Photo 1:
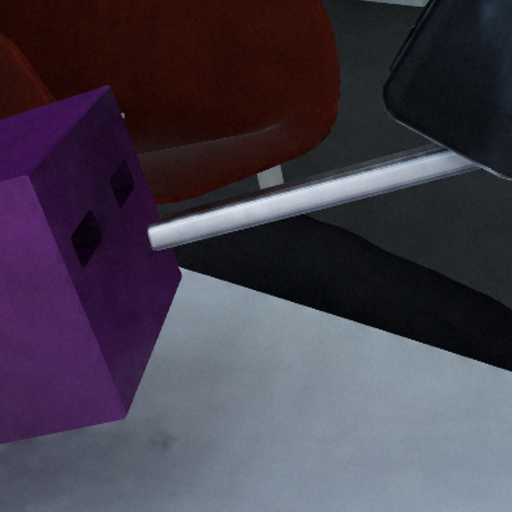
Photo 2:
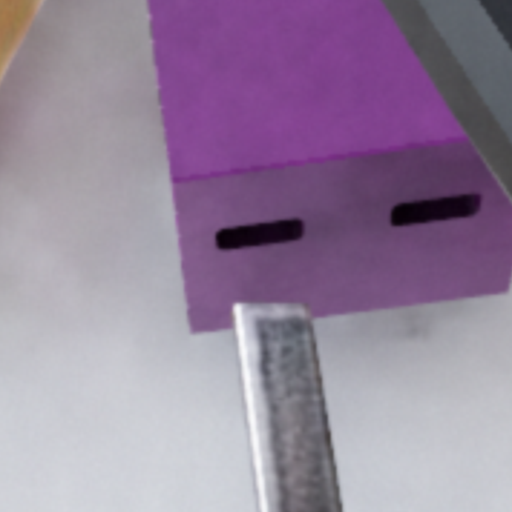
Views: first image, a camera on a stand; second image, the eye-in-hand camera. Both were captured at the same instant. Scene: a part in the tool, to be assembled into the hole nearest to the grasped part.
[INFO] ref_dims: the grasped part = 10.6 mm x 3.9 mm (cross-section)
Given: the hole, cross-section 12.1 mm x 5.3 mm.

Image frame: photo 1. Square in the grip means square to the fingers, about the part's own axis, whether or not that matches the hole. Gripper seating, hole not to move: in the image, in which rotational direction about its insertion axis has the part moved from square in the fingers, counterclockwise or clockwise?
Clockwise
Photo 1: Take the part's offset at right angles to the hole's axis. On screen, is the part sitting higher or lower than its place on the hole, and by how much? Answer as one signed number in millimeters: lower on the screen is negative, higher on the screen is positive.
-2.0 mm
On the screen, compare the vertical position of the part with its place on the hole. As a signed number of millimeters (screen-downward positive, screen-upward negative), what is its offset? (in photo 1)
+2.0 mm
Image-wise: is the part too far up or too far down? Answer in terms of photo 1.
Too far down
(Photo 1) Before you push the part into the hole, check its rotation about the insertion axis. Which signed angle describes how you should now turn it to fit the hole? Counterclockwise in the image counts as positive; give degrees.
+13°
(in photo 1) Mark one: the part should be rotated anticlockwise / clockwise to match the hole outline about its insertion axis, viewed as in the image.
anticlockwise
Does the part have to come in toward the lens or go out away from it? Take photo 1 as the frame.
in
